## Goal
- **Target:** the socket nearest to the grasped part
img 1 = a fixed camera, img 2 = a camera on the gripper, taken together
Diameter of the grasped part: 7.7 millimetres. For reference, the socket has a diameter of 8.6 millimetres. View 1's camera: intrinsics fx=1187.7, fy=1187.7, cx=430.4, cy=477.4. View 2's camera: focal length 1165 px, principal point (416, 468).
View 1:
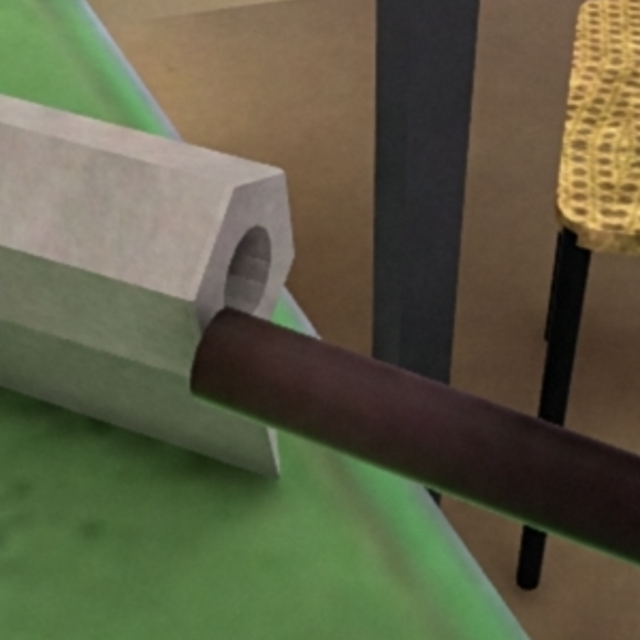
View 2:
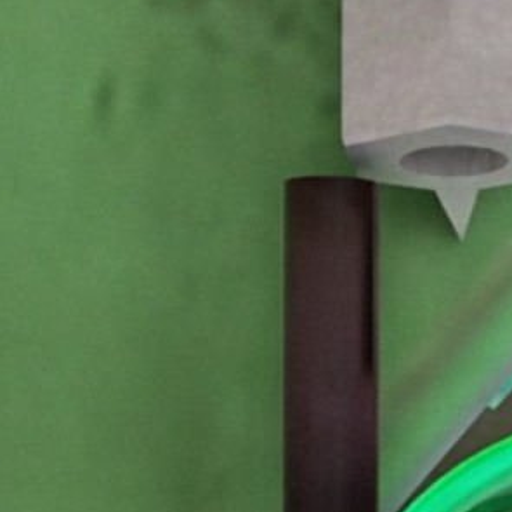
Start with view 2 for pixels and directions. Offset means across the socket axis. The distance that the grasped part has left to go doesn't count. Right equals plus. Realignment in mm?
9.5 mm

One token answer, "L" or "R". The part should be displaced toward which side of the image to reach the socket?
R

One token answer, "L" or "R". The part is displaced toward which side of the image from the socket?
L

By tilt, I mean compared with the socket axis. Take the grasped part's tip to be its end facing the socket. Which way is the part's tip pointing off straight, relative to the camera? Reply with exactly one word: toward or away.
toward

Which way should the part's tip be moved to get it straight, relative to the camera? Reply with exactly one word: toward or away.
away
